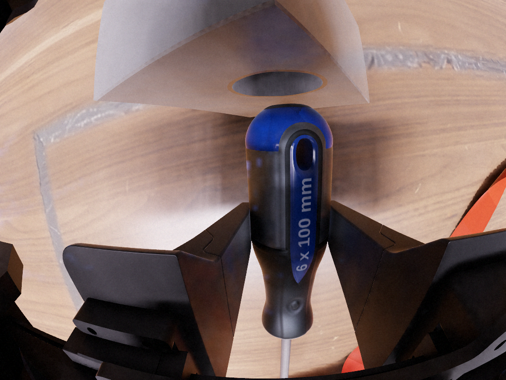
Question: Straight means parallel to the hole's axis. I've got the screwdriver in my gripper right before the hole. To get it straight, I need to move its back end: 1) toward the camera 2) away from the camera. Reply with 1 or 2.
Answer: 1

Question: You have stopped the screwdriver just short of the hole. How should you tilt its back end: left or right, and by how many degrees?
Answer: Right, 2°

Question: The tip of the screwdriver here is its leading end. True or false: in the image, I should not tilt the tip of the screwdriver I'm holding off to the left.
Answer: False

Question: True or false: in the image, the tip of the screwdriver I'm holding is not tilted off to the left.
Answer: True

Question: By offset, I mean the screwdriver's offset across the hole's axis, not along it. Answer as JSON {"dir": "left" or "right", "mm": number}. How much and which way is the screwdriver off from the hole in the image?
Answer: {"dir": "right", "mm": 3.4}
